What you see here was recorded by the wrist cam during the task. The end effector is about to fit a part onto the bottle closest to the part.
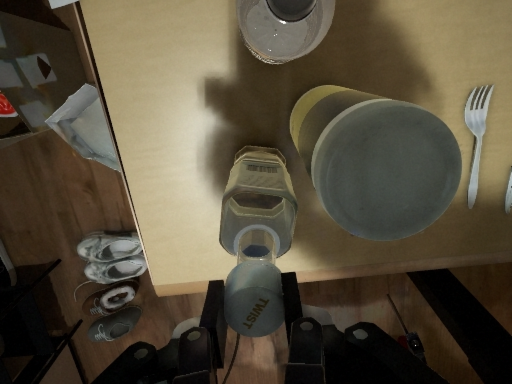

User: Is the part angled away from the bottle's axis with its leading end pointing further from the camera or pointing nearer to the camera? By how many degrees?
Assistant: Further, 1 degree
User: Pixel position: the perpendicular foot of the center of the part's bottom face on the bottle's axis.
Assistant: (255, 298)
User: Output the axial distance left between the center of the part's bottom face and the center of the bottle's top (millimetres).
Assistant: 38.1 mm
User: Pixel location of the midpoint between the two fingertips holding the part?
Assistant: (255, 291)
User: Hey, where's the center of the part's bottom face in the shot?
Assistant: (255, 286)
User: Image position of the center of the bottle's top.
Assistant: (256, 260)
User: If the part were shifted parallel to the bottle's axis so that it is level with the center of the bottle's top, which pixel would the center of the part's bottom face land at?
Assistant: (256, 250)
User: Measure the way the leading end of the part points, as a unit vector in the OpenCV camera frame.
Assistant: [0.01, -0.32, 0.95]
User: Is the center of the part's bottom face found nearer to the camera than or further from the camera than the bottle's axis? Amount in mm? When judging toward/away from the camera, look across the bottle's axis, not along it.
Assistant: Nearer, 7.6 mm
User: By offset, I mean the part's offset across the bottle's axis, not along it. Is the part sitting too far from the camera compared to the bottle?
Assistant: No
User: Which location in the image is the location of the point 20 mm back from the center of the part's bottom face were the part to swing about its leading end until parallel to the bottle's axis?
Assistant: (254, 311)
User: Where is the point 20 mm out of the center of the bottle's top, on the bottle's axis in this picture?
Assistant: (256, 278)
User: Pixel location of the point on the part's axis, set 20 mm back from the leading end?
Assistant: (254, 311)
